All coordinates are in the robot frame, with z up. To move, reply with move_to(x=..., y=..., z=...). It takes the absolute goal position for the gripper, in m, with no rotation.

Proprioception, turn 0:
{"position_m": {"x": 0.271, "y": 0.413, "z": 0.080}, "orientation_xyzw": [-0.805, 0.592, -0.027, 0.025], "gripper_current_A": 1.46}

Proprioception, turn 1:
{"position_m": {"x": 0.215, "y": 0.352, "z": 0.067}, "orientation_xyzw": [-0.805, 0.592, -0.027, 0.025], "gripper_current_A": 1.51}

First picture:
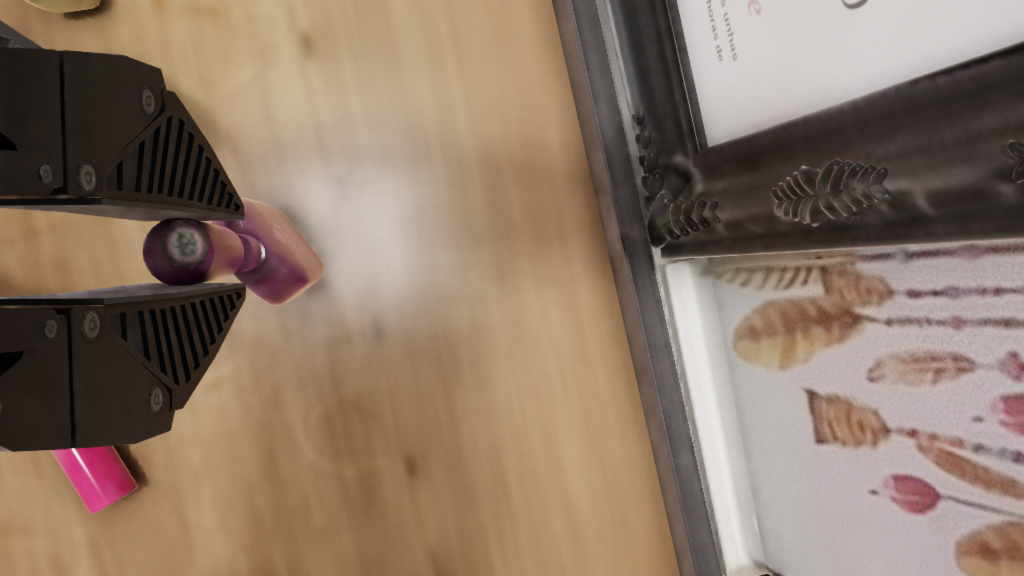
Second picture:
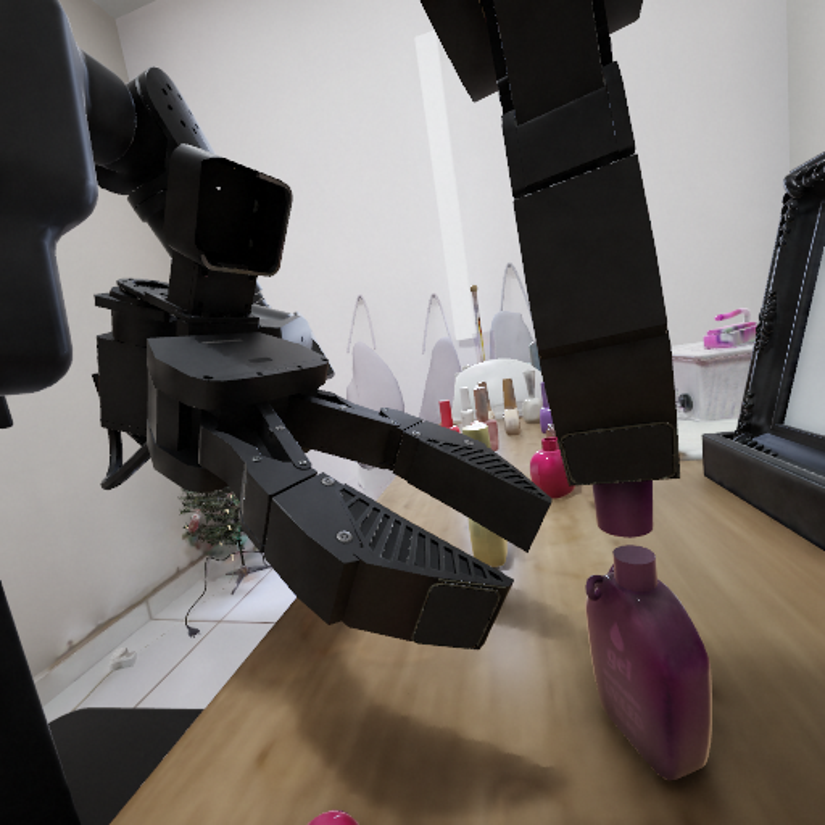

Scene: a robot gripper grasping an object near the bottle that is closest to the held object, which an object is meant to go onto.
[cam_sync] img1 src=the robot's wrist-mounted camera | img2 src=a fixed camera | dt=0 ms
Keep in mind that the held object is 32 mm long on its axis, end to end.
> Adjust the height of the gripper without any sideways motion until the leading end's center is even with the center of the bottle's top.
move_to(x=0.215, y=0.352, z=0.058)
